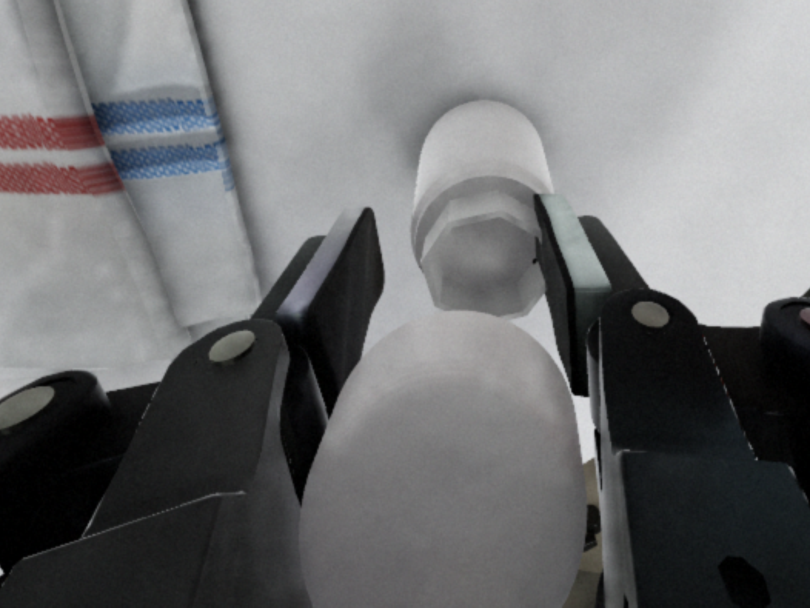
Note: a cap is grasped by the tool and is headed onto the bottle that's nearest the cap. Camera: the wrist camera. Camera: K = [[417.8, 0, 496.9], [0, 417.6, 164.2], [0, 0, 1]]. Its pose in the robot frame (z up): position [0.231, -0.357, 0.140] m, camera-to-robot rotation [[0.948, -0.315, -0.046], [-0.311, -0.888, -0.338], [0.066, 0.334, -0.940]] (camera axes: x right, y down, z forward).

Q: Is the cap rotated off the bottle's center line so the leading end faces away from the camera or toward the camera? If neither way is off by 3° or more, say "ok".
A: away
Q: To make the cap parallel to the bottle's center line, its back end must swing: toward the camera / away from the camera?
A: away
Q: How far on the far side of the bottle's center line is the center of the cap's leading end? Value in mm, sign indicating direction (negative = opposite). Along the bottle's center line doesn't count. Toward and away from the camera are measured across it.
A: 2.9
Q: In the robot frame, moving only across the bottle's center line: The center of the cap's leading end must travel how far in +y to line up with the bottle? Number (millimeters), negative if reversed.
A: 0.9
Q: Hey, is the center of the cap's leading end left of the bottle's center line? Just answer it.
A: yes
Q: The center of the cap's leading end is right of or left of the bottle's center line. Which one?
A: left
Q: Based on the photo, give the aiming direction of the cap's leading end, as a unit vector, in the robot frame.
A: [-0.11, -0.39, -0.91]
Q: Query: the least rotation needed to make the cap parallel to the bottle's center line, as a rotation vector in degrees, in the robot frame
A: [23, -7, 0]
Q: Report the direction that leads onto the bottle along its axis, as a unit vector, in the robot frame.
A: [0.00, 0.00, -1.00]
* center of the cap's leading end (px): x=454, y=443
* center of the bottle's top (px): x=489, y=271
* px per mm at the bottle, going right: 4.8
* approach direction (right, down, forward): [-0.07, -0.33, 0.94]
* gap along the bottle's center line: 34.3 mm
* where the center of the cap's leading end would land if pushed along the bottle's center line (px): x=459, y=284
